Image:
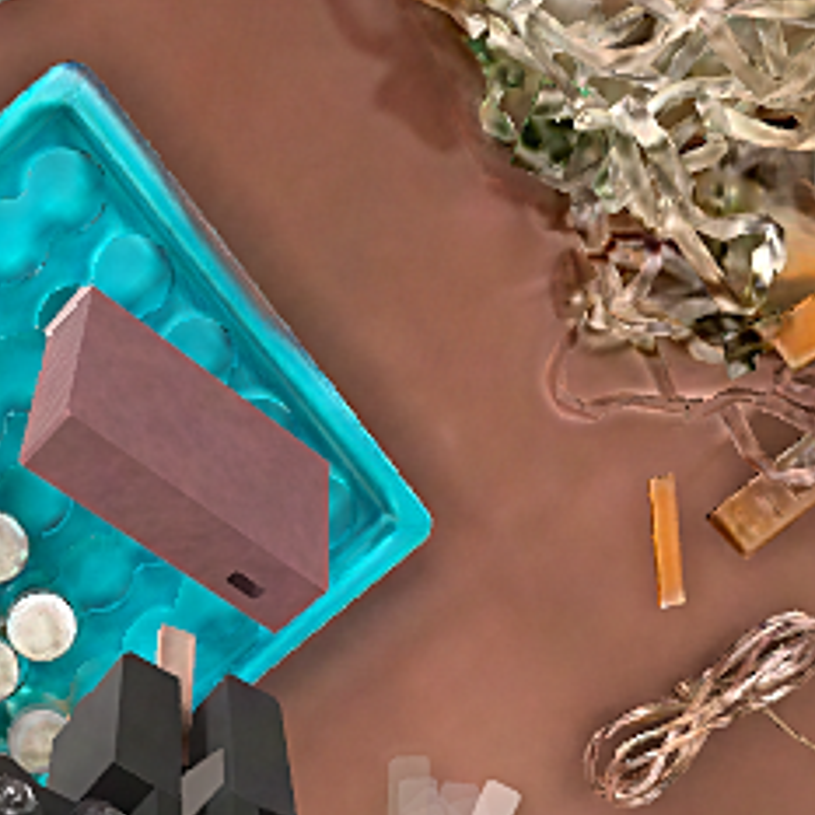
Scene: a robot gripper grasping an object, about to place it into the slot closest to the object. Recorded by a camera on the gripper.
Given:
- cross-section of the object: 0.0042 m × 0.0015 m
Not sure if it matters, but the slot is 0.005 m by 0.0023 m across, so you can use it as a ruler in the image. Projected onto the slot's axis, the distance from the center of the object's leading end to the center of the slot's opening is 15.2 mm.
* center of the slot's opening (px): (245, 585)
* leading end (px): (177, 633)
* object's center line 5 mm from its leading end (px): (175, 661)
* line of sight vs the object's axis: 41 deg
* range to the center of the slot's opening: 18.9 cm
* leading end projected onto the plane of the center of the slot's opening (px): (186, 549)
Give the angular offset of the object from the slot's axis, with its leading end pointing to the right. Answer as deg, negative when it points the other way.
-2
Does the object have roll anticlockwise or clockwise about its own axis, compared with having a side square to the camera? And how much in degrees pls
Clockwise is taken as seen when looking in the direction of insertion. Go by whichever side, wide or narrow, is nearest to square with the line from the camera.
Can't tell exactly from this view: somewhere between 42 deg clockwise and 9 deg clockwise. I'd look again from closer, or from another side.
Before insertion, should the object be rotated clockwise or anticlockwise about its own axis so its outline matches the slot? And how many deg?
Hard to tell from this view: probably between 40 deg clockwise and 7 deg clockwise. I'd look again from closer, or from another side.
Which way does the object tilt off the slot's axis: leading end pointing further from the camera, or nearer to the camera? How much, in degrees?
further, 2 deg
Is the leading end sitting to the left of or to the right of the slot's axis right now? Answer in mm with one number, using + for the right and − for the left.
-8
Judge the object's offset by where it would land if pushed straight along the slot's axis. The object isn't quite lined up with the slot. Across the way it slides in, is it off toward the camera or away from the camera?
toward
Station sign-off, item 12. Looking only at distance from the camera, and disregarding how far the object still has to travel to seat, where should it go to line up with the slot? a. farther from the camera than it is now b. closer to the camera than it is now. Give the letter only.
a
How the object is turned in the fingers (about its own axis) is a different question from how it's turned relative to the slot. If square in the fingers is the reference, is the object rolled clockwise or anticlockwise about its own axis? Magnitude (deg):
Hard to tell from this view: somewhere between 15 deg clockwise and 18 deg anticlockwise. I'd look again from closer, or from another side.
